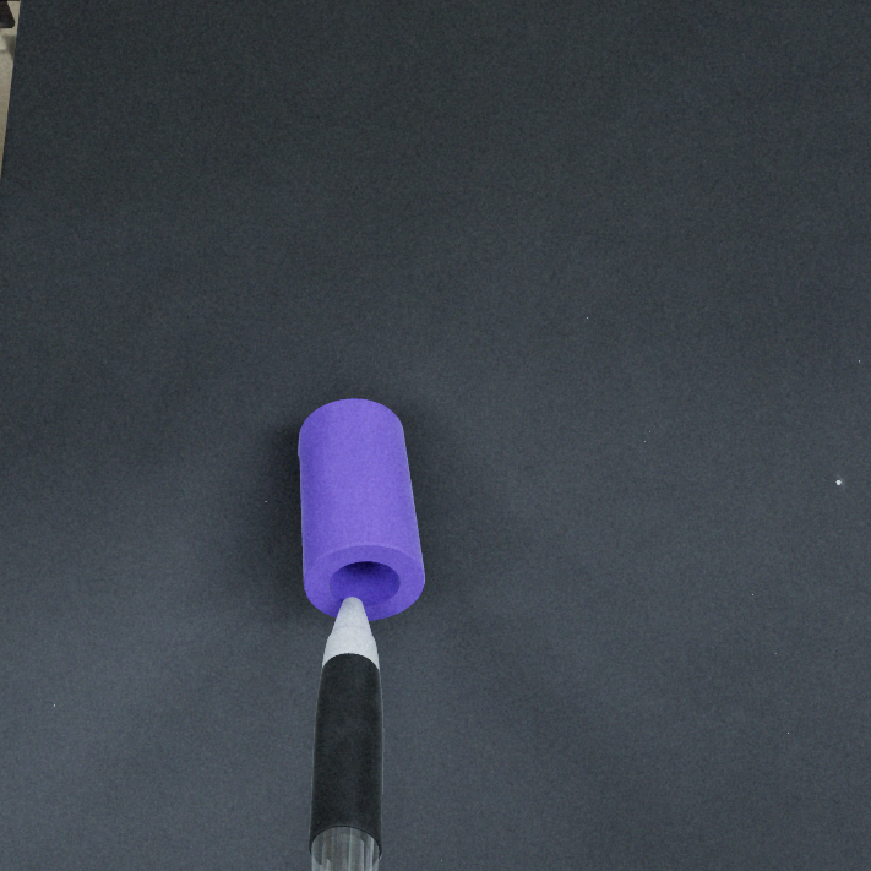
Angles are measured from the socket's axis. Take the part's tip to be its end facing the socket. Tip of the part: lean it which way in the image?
Left

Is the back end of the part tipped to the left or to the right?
left

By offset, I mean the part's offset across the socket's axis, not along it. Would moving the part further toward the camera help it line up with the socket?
Yes

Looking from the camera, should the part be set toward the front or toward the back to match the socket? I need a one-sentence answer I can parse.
It should be set toward the front.

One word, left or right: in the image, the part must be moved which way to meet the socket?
right

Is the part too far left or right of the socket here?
left

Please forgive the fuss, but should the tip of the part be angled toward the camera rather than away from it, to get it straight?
Yes

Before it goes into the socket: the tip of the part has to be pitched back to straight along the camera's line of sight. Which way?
Toward the lens

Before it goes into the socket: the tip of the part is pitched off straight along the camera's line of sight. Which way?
Away from the lens
